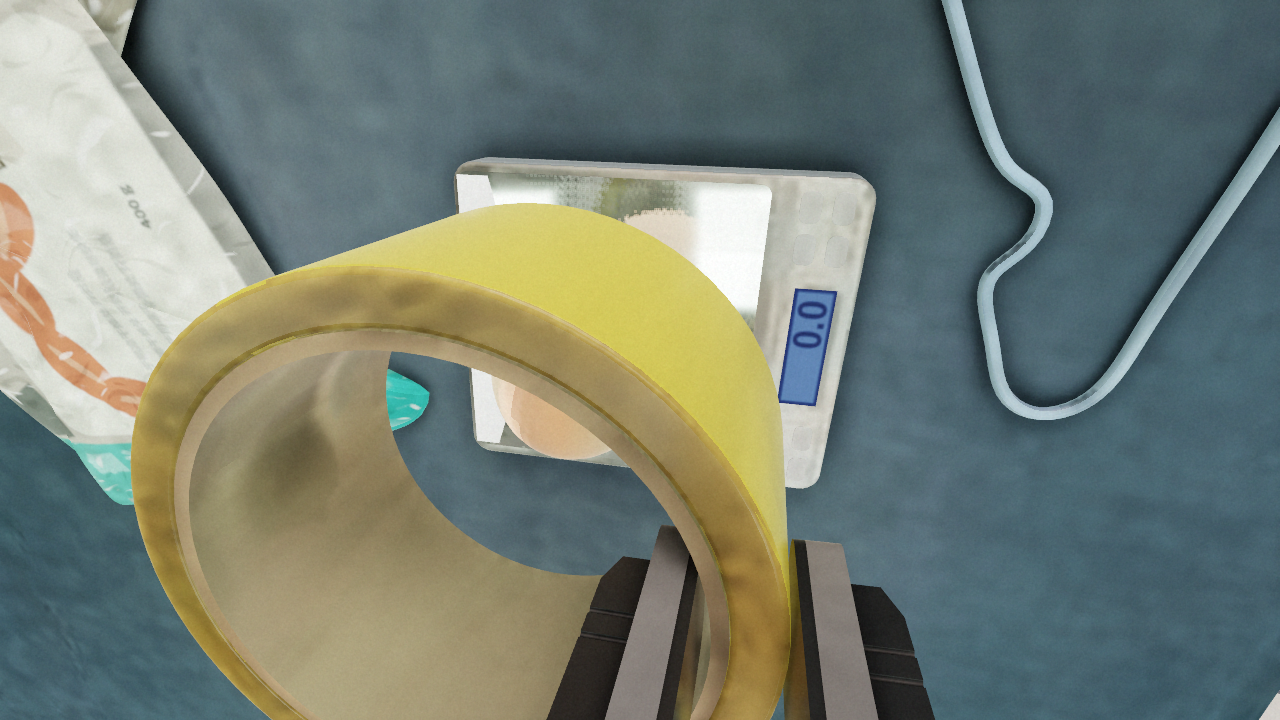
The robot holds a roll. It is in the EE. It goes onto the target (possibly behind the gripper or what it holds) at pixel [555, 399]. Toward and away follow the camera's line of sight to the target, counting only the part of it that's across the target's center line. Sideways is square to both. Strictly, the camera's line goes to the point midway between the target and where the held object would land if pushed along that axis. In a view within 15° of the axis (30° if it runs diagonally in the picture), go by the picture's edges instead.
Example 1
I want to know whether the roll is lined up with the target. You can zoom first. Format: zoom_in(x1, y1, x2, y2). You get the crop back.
zoom_in(270, 80, 910, 720)
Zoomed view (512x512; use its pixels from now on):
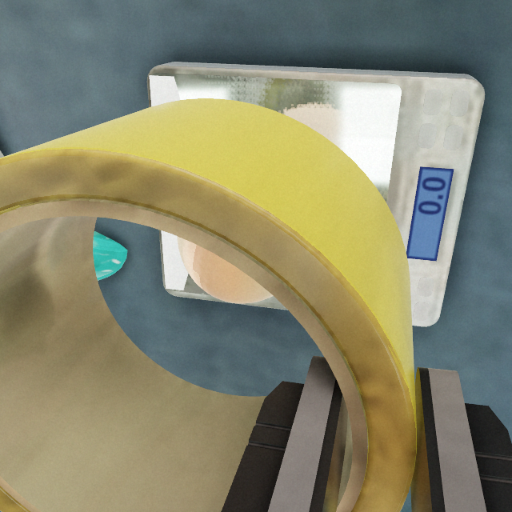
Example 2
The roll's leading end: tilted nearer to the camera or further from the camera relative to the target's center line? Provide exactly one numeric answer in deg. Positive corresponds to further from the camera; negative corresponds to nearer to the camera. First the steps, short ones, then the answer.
If it were straight, the roll would be seen about 36° from end-on
It's seen about 35° from end-on
Its back end leans 36 - 35 = 1° nearer to the camera, so its leading end points further from the camera
Final answer: 1
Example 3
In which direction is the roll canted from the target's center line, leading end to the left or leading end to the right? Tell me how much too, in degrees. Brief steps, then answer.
Leading end at (224, 282)
50 mm back along its center line: (137, 412)
If it were straight, that would be at (141, 417)
The difference has a component of 6.0 px to the left
At about 5.31 px/mm, that's 6.0 / 5.31 = 1.1 mm
Its back end leans asin(1.1 / 50) = 1° that way, so its leading end points to the right
Final answer: 1 deg right
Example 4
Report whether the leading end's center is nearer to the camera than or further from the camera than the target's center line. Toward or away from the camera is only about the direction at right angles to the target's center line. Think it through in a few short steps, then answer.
Leading end at (224, 282), target at (228, 255)
Gap along the axis ≈ 16.5 mm
Pushed straight on, it lands at (241, 255)
Its miss has a component of 7.0 px nearer to the camera
Scale that way ≈ 2.69 px/mm
Offset = 7.0 / 2.69 = 2.6 mm
Final answer: Nearer
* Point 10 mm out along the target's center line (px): (217, 270)
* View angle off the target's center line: 33 deg
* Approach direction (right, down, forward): [0.18, -0.40, 0.90]
